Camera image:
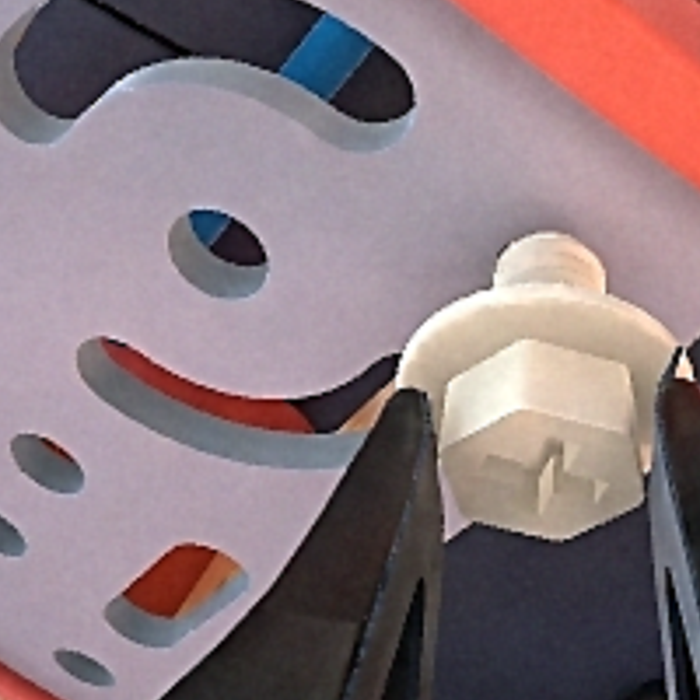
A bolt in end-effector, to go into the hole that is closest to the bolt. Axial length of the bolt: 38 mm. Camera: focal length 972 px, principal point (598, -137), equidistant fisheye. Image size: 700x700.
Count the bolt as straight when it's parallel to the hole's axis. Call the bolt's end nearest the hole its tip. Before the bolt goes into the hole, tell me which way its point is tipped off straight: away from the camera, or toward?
Toward

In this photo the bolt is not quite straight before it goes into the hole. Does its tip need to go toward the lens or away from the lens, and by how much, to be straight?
Away from the lens, 3°

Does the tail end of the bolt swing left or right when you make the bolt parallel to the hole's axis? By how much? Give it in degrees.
Left, 1°

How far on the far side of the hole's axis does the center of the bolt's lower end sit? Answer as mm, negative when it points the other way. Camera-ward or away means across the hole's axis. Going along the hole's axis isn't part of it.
-3.7
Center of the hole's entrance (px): (546, 281)
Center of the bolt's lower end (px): (547, 267)
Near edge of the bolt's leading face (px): (549, 228)
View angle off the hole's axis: 35°
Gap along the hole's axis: 2.0 mm
